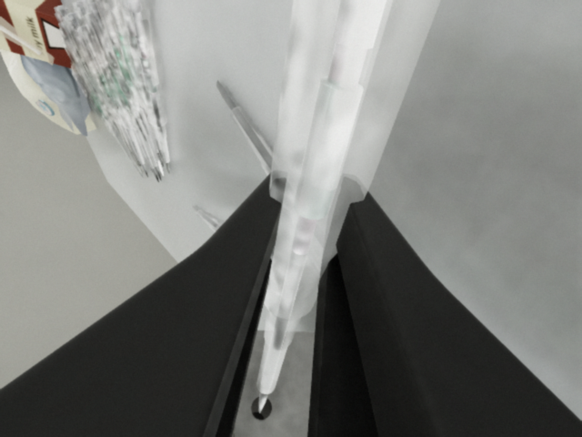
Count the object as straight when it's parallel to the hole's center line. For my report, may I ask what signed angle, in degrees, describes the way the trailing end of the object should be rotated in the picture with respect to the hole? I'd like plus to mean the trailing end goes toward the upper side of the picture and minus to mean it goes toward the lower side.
-13°
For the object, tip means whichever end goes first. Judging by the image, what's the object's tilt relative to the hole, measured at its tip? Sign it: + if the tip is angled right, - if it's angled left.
-2°
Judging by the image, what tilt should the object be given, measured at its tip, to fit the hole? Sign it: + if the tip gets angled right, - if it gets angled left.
2°
